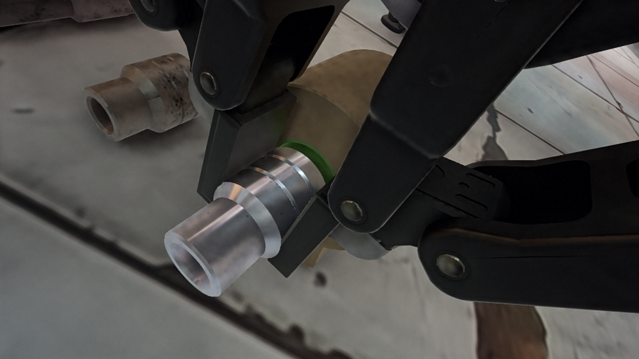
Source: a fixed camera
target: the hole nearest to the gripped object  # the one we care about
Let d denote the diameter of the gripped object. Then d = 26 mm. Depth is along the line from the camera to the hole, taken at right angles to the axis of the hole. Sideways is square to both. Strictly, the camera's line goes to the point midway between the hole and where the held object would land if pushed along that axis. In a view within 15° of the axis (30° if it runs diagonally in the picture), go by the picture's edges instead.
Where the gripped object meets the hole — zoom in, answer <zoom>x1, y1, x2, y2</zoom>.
<zoom>180, 60, 400, 280</zoom>
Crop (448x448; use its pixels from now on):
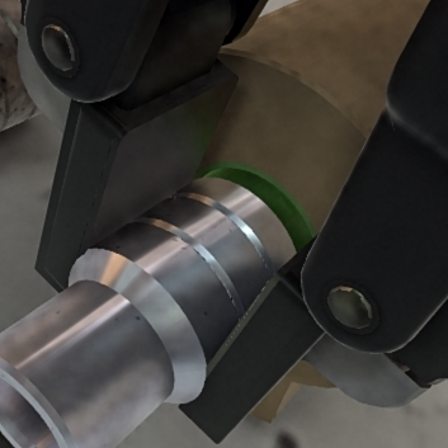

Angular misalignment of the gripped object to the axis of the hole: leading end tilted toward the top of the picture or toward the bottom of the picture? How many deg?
0°

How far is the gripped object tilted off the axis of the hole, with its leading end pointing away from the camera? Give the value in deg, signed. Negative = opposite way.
0

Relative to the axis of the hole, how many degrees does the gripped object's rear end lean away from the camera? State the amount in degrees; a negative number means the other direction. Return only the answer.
0

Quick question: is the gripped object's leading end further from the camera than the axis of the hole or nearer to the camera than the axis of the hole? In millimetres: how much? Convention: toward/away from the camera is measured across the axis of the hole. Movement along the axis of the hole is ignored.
Nearer, 2.8 mm

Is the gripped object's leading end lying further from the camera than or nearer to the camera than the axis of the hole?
Nearer
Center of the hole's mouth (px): [250, 239]
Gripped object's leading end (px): [236, 247]
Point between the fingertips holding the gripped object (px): [167, 319]
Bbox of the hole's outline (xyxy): [191, 167, 317, 303]
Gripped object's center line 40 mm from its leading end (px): [35, 409]
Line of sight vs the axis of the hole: 50°
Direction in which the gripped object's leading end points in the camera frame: [0.56, -0.49, 0.67]
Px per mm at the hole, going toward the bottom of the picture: 5.8
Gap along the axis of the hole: 5.8 mm
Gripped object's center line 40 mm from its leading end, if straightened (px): [37, 411]
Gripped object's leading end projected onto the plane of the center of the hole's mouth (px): [257, 230]
